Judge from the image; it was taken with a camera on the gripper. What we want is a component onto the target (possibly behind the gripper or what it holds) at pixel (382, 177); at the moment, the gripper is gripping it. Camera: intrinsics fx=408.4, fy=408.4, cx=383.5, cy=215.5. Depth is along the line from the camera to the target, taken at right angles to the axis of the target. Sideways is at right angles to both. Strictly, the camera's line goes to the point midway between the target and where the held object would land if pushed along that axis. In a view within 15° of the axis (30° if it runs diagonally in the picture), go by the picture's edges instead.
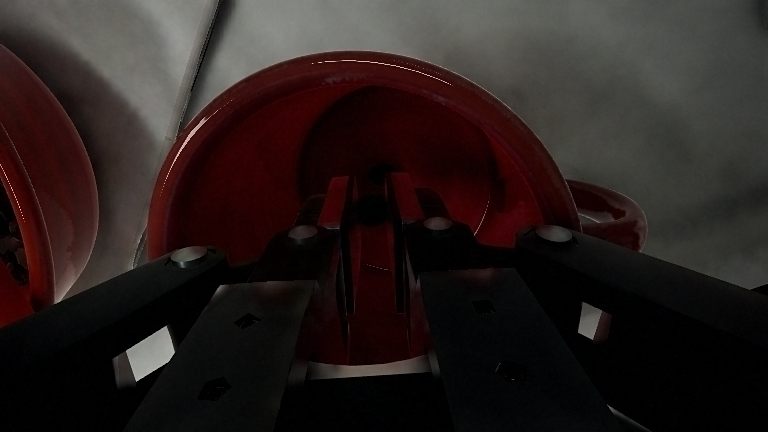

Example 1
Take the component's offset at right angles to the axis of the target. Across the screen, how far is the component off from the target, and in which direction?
2.2 mm to the right
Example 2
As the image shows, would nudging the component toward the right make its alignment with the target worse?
Yes
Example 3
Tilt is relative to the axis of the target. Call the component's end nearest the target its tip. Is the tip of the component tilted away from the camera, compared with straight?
Yes
